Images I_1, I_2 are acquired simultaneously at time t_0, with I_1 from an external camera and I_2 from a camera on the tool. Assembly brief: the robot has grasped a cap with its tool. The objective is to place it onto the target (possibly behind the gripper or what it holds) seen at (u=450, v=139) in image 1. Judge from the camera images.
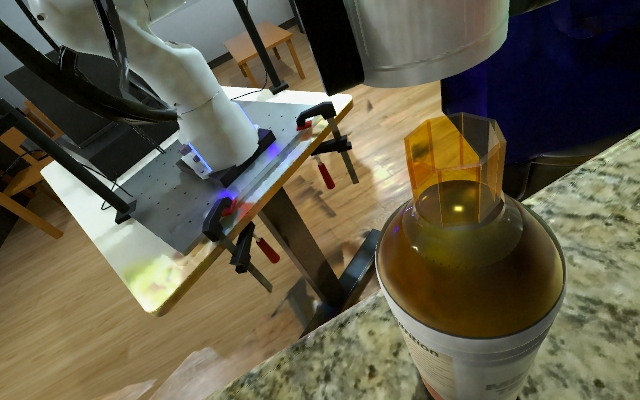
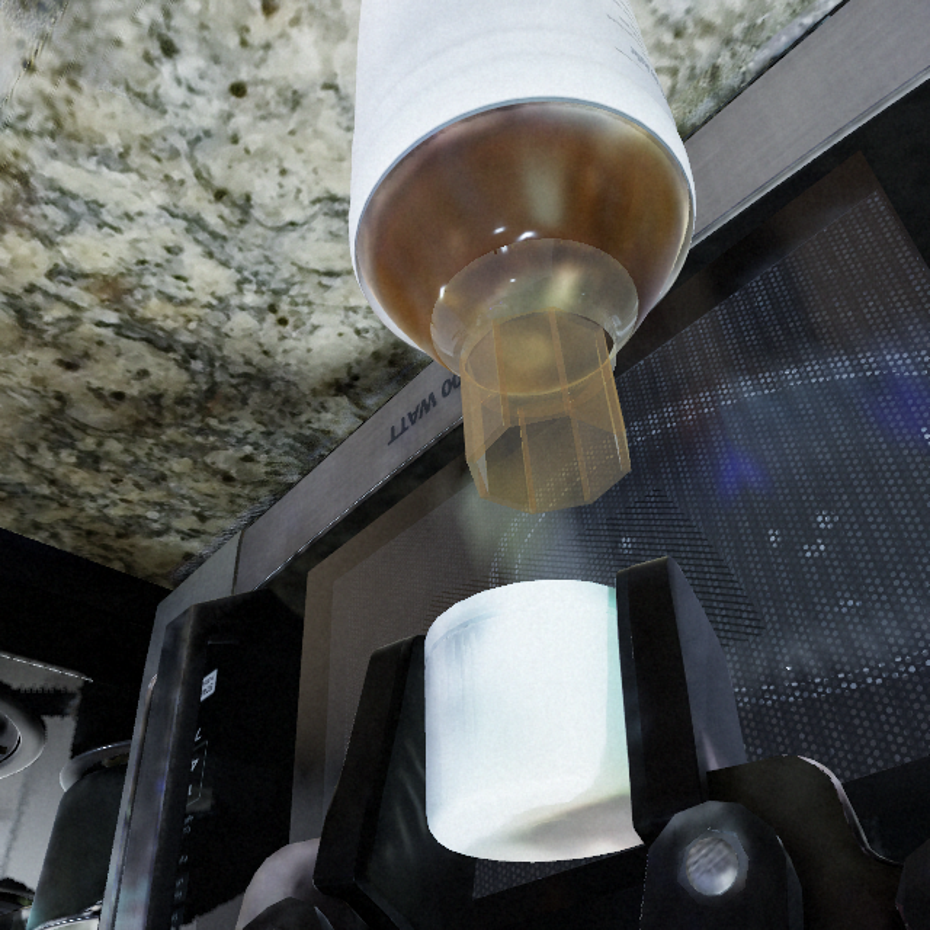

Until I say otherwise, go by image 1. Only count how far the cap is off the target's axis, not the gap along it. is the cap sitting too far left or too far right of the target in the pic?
too far left
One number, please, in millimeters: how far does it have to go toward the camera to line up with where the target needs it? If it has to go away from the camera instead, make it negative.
-2.8 mm
